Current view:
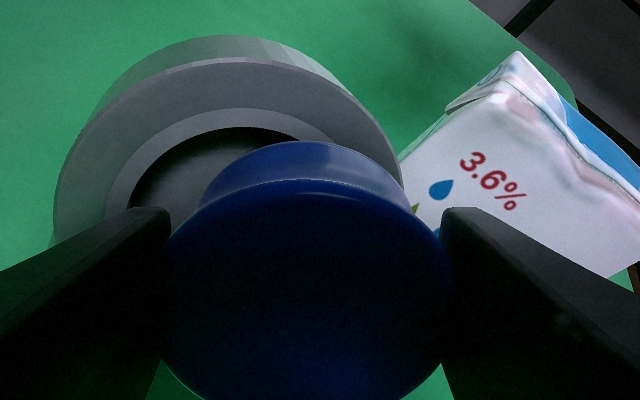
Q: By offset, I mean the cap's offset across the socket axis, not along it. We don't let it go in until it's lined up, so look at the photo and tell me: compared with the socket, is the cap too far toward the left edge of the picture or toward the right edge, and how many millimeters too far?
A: Toward the right edge, 11.3 mm

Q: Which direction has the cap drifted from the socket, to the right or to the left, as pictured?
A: It has drifted to the right.

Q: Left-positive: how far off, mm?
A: -11.3 mm

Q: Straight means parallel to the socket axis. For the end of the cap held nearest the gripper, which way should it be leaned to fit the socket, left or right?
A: right

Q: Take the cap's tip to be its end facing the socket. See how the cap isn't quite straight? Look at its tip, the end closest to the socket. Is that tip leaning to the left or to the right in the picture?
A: Right

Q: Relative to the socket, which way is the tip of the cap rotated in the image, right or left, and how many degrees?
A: Right, 11 degrees
